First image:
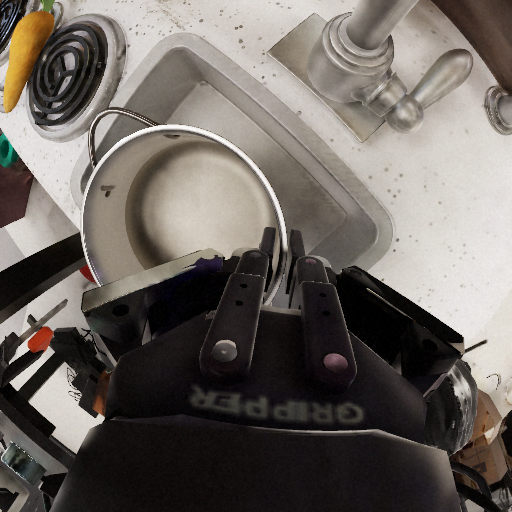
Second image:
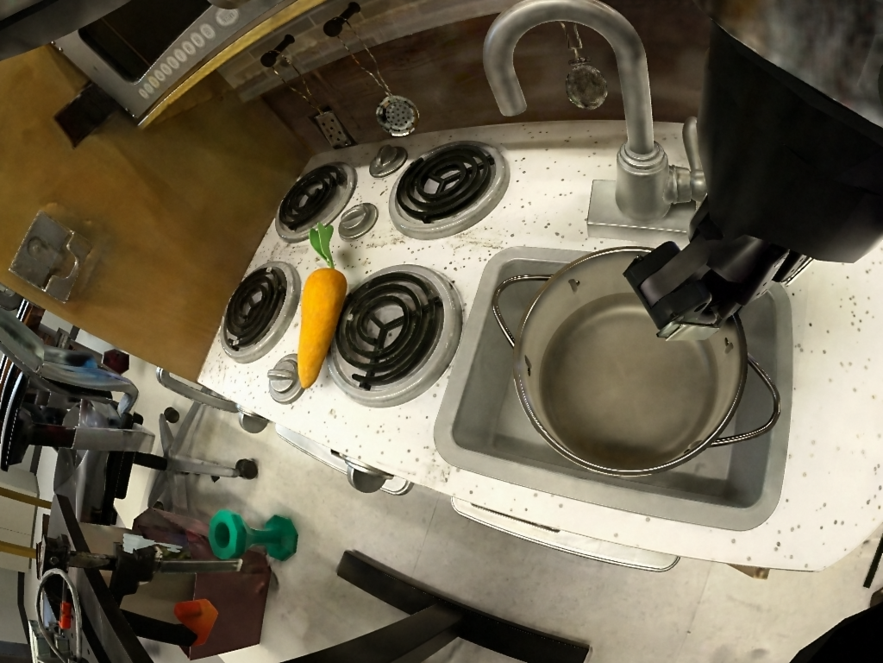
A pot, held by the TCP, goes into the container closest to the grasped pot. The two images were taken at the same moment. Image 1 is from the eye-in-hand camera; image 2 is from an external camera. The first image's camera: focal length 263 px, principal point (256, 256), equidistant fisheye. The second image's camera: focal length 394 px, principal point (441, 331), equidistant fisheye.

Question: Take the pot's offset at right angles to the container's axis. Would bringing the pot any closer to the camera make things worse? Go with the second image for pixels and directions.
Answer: Yes
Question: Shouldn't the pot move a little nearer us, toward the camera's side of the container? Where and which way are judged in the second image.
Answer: No
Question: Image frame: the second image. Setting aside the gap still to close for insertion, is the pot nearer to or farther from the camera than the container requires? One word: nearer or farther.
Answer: nearer
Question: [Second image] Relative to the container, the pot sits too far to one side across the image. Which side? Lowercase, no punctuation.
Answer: right
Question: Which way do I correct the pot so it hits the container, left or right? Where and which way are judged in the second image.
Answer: left
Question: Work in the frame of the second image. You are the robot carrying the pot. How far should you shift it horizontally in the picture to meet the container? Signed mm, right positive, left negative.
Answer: -3.3 mm
